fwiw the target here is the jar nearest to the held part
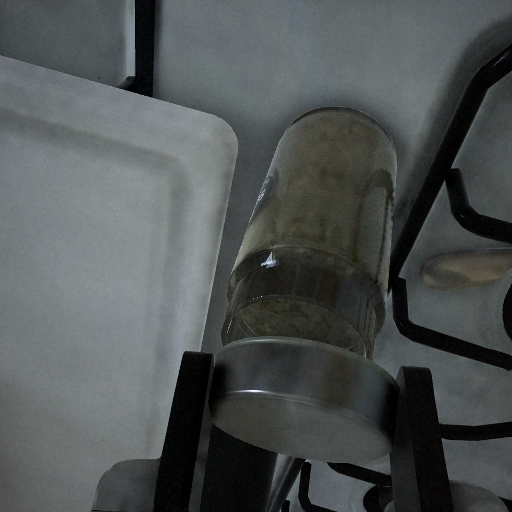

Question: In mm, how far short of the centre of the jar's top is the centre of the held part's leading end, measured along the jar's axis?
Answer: 6 mm
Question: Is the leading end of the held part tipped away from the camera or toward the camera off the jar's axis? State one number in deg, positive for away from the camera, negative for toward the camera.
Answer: -14
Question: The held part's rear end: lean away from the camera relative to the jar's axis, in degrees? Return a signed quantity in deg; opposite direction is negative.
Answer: +14
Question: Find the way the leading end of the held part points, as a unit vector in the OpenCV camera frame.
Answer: [0.21, -0.82, 0.53]
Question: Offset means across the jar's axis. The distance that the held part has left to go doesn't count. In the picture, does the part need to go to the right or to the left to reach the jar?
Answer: It needs to go to the left.
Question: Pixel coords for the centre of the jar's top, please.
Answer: (294, 349)
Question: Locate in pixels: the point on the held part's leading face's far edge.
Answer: (298, 408)
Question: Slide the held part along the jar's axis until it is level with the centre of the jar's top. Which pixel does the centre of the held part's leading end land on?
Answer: (309, 360)
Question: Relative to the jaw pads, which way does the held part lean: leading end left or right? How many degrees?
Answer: Right, 8°
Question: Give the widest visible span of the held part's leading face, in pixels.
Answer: 188 px
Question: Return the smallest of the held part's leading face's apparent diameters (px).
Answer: 71 px
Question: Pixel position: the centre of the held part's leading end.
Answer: (305, 378)
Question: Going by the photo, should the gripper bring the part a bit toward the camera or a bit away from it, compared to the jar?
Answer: A bit toward the camera, 3 mm.
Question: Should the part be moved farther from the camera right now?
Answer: No
